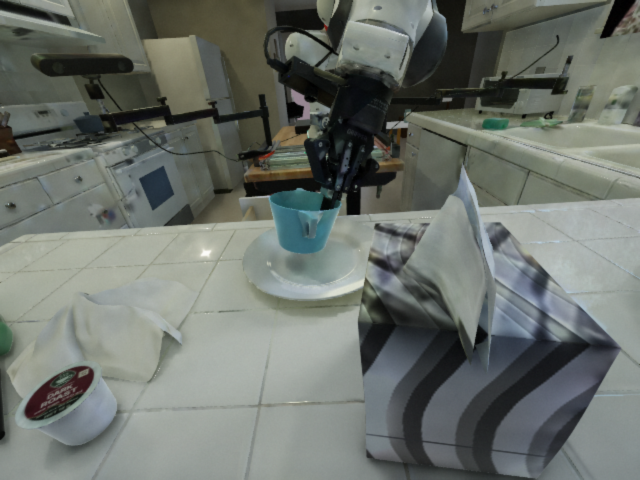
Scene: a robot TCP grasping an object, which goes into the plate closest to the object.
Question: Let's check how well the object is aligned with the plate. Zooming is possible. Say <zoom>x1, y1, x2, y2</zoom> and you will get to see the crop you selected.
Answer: <zoom>200, 110, 500, 410</zoom>
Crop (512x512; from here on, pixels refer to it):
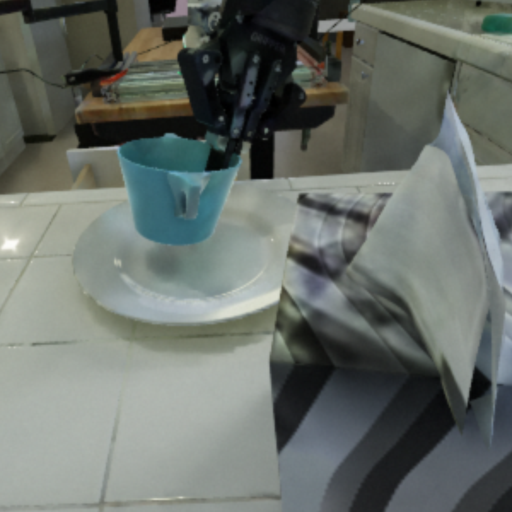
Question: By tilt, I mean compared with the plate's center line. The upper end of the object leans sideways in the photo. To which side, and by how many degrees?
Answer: Right, 9.3°
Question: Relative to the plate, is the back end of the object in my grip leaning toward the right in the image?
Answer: Yes
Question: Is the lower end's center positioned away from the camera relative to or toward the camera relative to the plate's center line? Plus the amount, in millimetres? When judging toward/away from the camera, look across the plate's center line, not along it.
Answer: Unclear from this view: somewhere between 5.0 mm toward and 7.0 mm away. I'd look again from closer, or from another side.
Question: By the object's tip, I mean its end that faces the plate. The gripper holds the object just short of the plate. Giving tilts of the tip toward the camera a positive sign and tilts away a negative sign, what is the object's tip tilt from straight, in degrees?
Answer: +6.1°
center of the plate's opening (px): (195, 236)
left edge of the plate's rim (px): (78, 248)
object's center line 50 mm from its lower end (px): (178, 172)
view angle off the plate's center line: 57.3 deg
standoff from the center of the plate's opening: 11.4 mm
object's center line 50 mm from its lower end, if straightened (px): (168, 174)
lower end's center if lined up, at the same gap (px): (194, 225)
